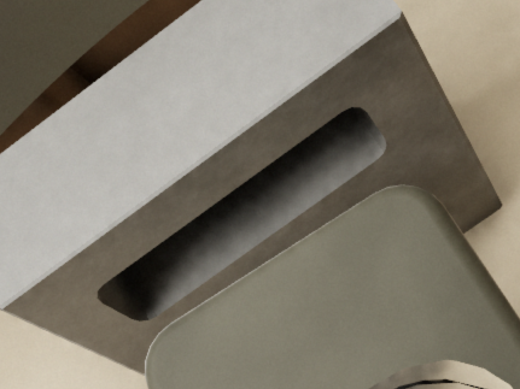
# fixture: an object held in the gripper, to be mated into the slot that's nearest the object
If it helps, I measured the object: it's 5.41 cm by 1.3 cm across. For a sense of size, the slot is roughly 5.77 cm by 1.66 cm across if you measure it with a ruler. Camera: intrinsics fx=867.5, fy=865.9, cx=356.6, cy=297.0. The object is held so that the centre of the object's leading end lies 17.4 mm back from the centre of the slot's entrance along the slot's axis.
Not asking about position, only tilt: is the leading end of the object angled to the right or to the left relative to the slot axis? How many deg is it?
0°
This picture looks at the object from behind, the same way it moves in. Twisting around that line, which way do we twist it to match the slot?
Counterclockwise.
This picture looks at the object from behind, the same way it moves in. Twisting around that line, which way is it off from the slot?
Clockwise.
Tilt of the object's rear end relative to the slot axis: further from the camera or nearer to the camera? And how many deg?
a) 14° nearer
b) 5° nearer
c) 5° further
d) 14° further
c
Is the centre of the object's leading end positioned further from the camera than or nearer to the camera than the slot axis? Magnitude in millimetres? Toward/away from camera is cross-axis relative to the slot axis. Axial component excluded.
Nearer, 7.1 mm
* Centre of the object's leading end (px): (281, 267)
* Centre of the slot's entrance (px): (243, 220)
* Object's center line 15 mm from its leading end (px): (322, 342)
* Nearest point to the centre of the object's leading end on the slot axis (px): (282, 293)
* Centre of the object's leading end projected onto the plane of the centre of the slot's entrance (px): (240, 193)
